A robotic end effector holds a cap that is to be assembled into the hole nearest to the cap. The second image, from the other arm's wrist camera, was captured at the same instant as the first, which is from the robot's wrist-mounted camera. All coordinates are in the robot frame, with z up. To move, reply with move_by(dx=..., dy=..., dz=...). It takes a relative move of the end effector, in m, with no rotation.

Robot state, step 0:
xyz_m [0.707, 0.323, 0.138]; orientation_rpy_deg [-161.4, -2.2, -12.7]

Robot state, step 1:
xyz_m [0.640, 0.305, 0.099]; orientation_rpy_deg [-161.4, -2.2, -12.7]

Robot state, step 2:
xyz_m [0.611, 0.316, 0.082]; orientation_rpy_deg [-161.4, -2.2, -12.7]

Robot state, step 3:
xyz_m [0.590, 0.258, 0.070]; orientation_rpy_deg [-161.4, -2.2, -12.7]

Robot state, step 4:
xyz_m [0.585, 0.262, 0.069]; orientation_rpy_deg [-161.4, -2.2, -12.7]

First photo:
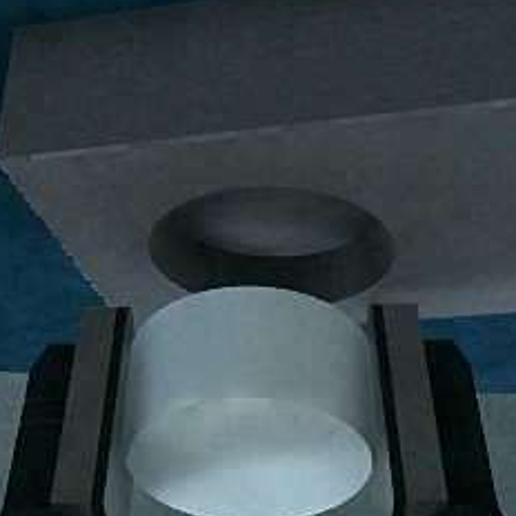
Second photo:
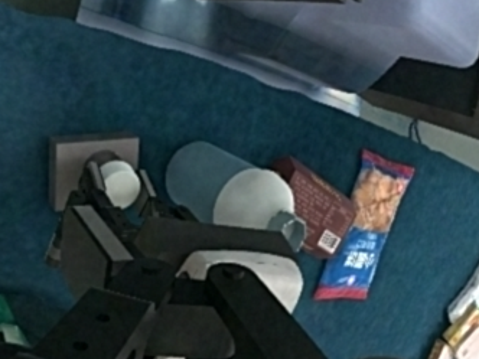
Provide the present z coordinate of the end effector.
0.069
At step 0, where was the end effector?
[0.707, 0.323, 0.138]
